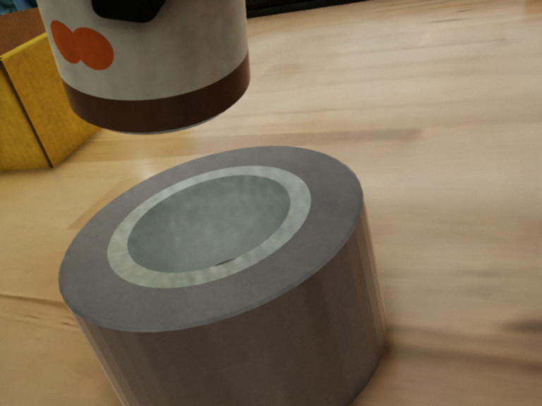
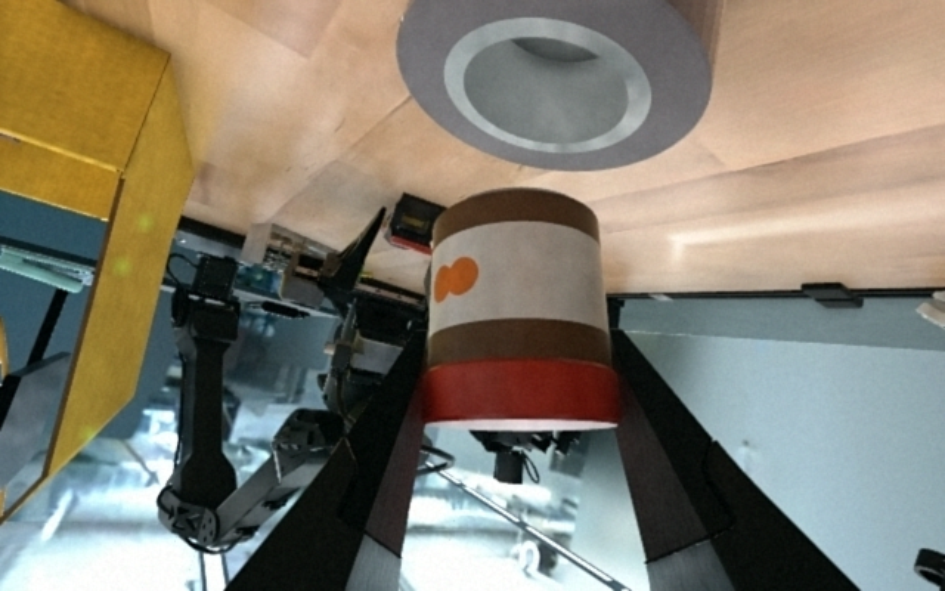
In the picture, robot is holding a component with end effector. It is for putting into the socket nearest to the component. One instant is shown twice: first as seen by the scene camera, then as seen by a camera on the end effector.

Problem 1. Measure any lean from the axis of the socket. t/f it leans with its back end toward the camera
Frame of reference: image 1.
true

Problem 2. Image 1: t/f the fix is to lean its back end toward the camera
false

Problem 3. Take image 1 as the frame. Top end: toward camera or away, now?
toward

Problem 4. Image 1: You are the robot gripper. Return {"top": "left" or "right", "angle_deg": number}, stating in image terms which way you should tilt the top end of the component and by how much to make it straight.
{"top": "left", "angle_deg": 8.3}
